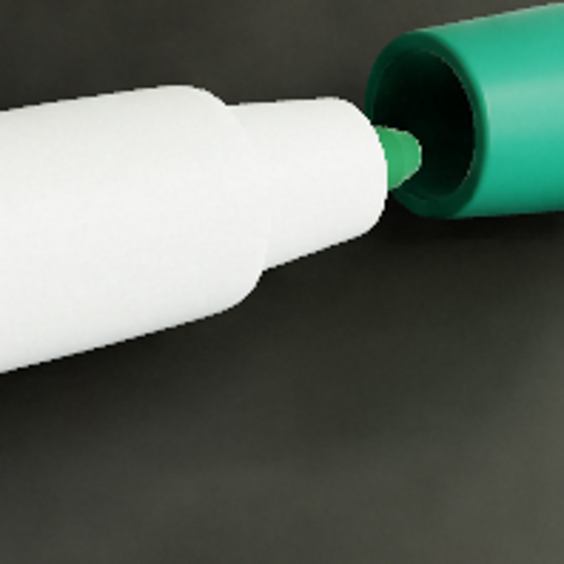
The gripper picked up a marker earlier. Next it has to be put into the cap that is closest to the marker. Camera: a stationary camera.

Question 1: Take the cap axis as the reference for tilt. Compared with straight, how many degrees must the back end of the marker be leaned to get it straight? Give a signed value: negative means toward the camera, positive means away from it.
+4°
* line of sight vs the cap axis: 53 degrees
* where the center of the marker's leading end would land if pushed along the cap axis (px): [442, 147]
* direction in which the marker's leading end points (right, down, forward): [0.82, -0.14, 0.56]
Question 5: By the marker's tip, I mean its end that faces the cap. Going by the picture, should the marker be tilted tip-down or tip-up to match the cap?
tip-down
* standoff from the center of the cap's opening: 3.3 mm
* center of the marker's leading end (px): [410, 152]
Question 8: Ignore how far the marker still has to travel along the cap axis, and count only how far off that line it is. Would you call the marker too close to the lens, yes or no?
Yes
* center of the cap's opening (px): [421, 126]
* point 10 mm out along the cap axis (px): [321, 138]
